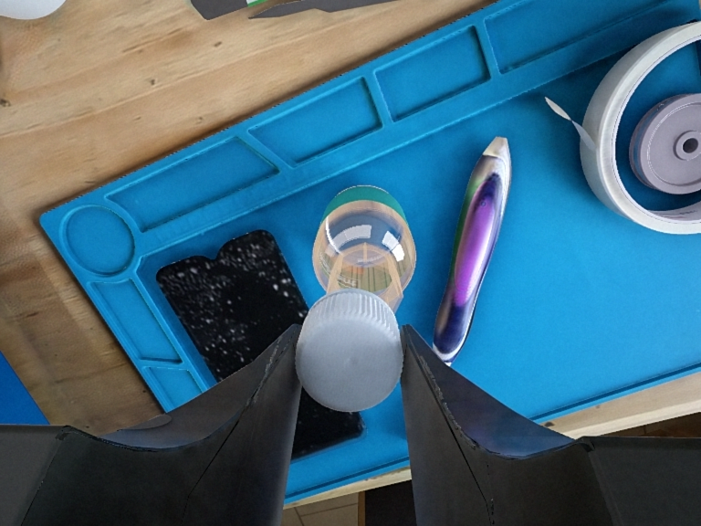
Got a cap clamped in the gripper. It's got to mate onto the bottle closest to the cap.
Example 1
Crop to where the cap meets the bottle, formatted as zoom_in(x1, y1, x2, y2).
zoom_in(250, 230, 470, 450)
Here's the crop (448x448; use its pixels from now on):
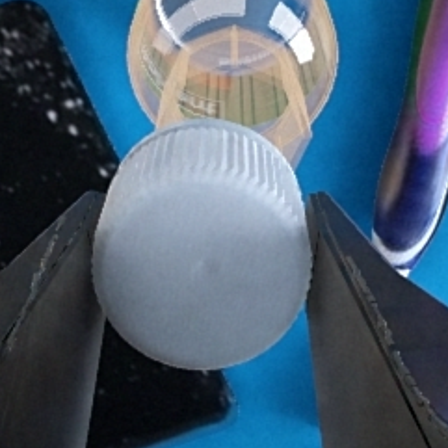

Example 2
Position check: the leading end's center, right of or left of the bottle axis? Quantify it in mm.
left, 4.4 mm

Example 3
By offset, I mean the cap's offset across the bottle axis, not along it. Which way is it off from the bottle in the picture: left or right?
Left

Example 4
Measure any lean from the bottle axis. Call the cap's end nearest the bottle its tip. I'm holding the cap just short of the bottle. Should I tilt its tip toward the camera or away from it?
Toward the camera.

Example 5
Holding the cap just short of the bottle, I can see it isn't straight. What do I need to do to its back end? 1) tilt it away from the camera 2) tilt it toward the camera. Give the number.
1

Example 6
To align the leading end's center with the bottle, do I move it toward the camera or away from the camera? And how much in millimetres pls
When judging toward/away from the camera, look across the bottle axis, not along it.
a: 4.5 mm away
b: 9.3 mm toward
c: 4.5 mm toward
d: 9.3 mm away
b

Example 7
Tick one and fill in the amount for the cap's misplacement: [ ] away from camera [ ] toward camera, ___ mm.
Away from camera, 9.3 mm
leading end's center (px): x=204, y=211
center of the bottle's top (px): x=233, y=135
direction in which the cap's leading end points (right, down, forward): [0.03, -0.23, 0.97]
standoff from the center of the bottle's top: 9.8 mm
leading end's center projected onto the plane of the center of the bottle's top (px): x=206, y=183
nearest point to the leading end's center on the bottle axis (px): x=233, y=159
